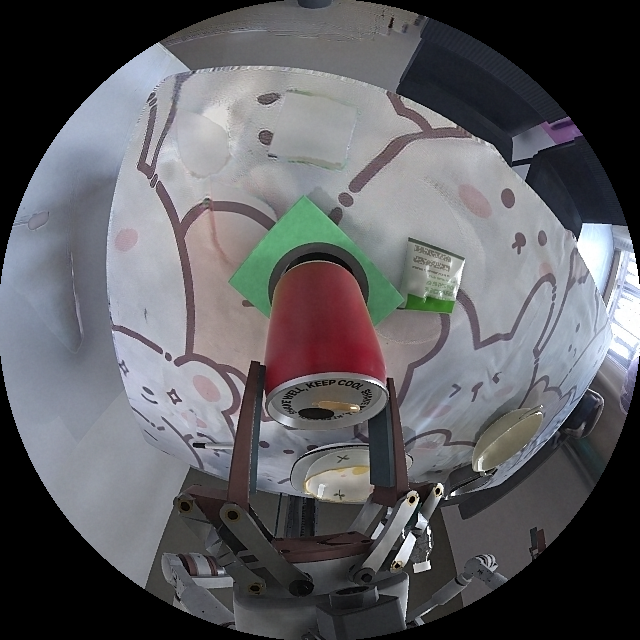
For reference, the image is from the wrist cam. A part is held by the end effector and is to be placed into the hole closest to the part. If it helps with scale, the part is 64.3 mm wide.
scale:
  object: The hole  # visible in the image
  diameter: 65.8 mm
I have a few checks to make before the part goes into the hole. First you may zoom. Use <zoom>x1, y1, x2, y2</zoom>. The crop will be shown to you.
<zoom>190, 210, 440, 460</zoom>
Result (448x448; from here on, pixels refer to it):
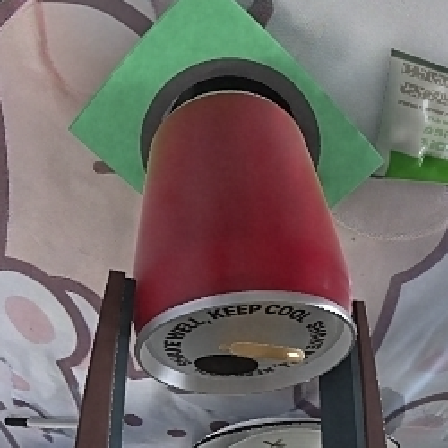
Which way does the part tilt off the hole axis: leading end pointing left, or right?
Left
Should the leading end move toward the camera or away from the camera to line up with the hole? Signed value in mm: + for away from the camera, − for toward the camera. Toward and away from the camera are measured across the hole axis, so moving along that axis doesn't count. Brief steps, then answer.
Leading end at (227, 157), hole at (229, 149)
Gap along the axis ≈ 11.5 mm
Pushed straight in, it lands at (228, 149)
Its miss has a component of 0.5 px toward the camera
Scale that way ≈ 2.15 px/mm
Offset = 0.5 / 2.15 = 0.2 mm
Final answer: 0.2
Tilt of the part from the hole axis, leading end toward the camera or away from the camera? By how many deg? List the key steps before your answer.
Leading end at (227, 157)
50 mm back along its center line: (236, 249)
If it were straight, that would be at (221, 208)
The difference has a component of 43.6 px away from the camera
At about 2.82 px/mm, that's 43.6 / 2.82 = 15.5 mm
Its back end leans asin(15.5 / 50) = 18° that way, so its leading end points toward the camera
Final answer: 18 degrees toward
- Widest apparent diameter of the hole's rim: 147 px
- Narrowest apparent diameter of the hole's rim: 139 px
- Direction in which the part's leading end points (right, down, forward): [-0.07, -0.67, 0.74]
